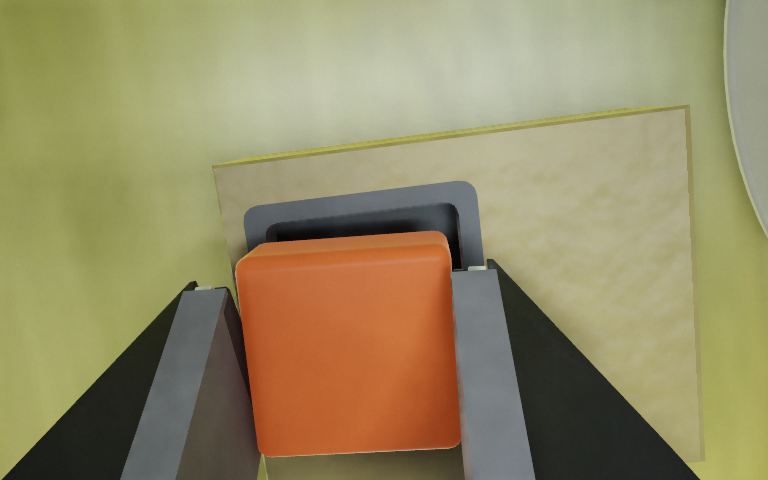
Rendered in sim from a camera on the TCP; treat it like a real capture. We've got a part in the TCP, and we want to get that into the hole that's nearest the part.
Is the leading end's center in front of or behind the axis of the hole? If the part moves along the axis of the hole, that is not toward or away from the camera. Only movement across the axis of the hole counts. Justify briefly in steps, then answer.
Leading end at (358, 326), hole at (372, 306)
Gap along the axis ≈ 7.4 mm
Pushed straight in, it lands at (361, 313)
Its miss has a component of 8.8 px away from the viewer
Scale that way ≈ 5.45 px/mm
Offset = 8.8 / 5.45 = 1.6 mm
Final answer: behind
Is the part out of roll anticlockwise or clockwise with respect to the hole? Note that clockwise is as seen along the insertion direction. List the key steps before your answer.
Across its leading end, its midline runs from (267, 332) to (451, 320)
Matched to the hole, that would run from (267, 336) to (451, 316)
So it's rolled about 3° clockwise
Final answer: clockwise
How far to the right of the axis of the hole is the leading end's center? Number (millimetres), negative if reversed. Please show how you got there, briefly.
Leading end at (358, 326), hole at (372, 306)
Gap along the axis ≈ 7.4 mm
Pushed straight in, it lands at (361, 313)
Its miss has a component of 9.1 px to the left
Scale that way ≈ 5.67 px/mm
Offset = 9.1 / 5.67 = 1.6 mm
Final answer: -1.6
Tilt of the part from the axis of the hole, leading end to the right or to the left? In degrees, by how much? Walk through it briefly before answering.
Leading end at (358, 326)
10 mm back along its center line: (352, 347)
If it were straight, that would be at (353, 347)
The difference has a component of 1.2 px to the left
At about 6.66 px/mm, that's 1.2 / 6.66 = 0.2 mm
Its tail end leans asin(0.2 / 10) = 1° that way, so its leading end points to the right
Final answer: right, 1°
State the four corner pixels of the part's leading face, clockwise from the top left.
(256, 242), (445, 228), (457, 408), (277, 418)
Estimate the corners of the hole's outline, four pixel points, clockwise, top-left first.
(263, 224), (457, 200), (477, 386), (292, 405)
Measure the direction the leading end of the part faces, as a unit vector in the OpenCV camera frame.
[0.05, -0.18, 0.98]
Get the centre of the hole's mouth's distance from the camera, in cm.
11.5 cm
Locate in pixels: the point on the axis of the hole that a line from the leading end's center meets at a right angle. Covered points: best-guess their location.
(369, 319)
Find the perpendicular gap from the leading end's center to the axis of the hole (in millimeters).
2.3 mm
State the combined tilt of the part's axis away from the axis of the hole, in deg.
1°
